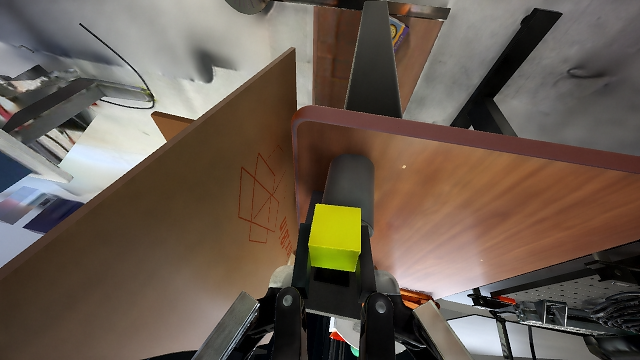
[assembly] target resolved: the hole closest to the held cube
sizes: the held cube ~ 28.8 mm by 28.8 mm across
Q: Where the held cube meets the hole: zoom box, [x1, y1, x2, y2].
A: [240, 190, 370, 320]
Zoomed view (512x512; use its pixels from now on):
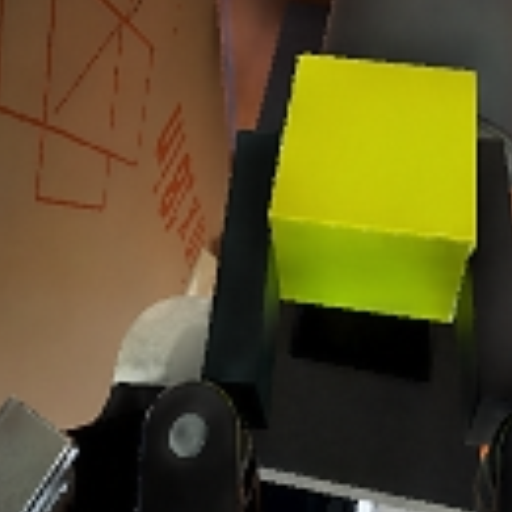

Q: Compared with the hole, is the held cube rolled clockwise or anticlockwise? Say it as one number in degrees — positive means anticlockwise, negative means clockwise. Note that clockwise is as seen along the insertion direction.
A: 2

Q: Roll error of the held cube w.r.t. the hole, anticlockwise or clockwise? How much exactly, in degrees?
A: 2° anticlockwise

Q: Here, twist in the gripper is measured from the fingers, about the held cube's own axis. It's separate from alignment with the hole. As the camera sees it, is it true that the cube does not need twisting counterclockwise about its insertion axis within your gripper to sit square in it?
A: No

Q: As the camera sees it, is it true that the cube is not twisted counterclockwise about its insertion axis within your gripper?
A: Yes
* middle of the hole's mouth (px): [367, 294]
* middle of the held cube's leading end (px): [372, 229]
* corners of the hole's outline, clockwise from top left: [312, 216], [441, 238], [430, 382], [286, 355]
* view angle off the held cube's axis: 25°
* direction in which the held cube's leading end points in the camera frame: [0.02, 0.69, 0.72]

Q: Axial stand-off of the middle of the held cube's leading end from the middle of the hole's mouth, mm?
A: Can't tell exactly at this size: about 44 to 64 mm. A closer look would settle it.
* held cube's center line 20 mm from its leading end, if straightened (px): [376, 182]
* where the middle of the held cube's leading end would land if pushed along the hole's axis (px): [365, 307]
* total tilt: 5°
